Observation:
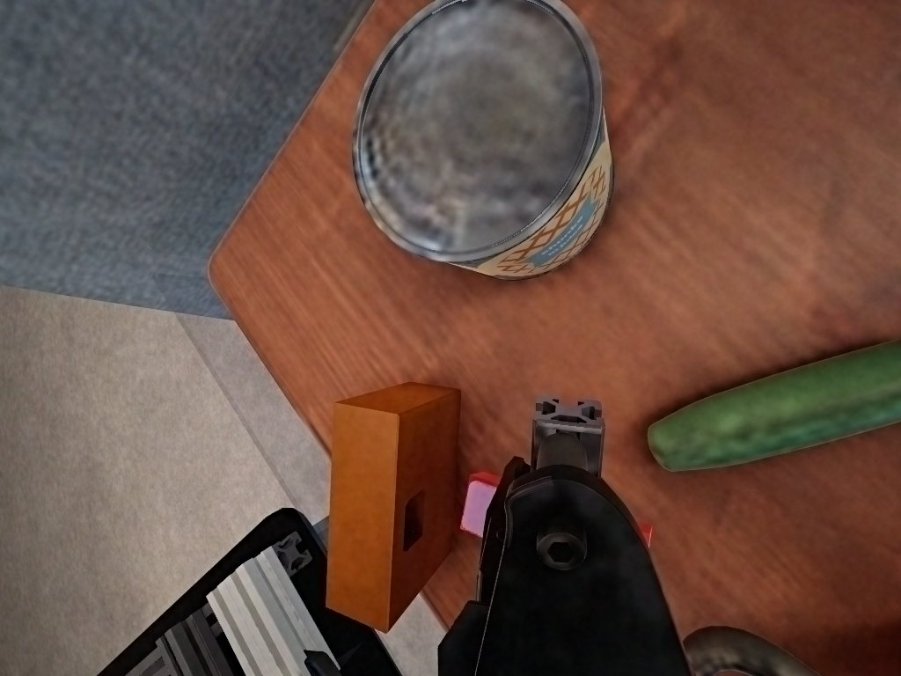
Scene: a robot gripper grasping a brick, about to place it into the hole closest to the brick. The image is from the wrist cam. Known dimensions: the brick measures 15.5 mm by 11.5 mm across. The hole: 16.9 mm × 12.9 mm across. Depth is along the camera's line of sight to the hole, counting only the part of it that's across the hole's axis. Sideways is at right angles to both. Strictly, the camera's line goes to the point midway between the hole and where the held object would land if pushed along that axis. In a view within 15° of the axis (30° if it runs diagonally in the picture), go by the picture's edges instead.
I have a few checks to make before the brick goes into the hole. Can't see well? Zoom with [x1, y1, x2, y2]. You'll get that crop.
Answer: [320, 330, 580, 590]
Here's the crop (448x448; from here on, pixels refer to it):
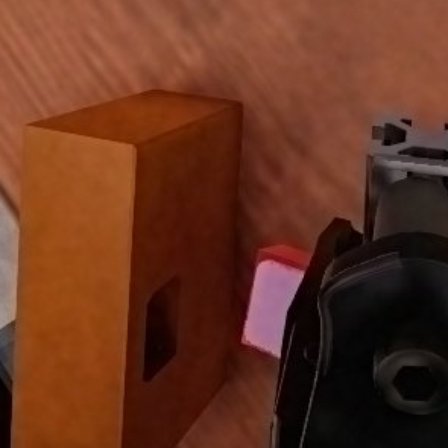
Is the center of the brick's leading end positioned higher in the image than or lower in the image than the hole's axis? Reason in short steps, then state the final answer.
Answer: Leading end at [259, 292], hole at [162, 327]
Gap along the axis ≈ 19.6 mm
Pushed straight in, it lands at [160, 266]
Its miss has a component of 58.2 px up in the image
Scale that way ≈ 5.82 px/mm
Offset = 58.2 / 5.82 = 10.0 mm
Answer: higher
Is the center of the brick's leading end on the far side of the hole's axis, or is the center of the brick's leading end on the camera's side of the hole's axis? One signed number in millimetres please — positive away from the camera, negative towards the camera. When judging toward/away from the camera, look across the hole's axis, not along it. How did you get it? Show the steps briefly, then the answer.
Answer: Leading end at [259, 292], hole at [162, 327]
Gap along the axis ≈ 19.6 mm
Pushed straight in, it lands at [160, 266]
Its miss has a component of 18.2 px towards the camera
Scale that way ≈ 2.25 px/mm
Offset = 18.2 / 2.25 = 8.1 mm
Answer: -8.1
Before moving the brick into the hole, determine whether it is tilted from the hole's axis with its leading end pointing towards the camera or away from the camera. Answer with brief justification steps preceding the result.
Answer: If it were straight, the brick would be seen about 72° from end-on
It's seen about 67° from end-on
Its tail end leans 72 - 67 = 5° towards the camera, so its leading end points away from the camera
Answer: away
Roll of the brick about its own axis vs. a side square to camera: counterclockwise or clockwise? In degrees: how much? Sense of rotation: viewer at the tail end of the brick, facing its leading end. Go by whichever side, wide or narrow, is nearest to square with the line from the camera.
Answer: 16° counterclockwise
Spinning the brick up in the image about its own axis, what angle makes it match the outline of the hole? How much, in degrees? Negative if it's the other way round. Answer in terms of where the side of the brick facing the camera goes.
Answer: -13
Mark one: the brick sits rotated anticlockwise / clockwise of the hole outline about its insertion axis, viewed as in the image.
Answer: clockwise
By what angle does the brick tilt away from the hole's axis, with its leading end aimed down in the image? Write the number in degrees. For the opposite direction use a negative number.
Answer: -5
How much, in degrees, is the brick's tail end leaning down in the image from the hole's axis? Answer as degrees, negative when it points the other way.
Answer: 5
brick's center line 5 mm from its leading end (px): [285, 301]
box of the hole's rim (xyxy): [142, 270, 181, 388]
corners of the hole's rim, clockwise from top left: [147, 297], [181, 270], [176, 354], [142, 388]
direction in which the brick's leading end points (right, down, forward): [-0.85, -0.12, 0.51]
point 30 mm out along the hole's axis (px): [316, 373]
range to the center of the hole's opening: 14.5 cm
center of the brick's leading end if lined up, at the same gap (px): [259, 356]
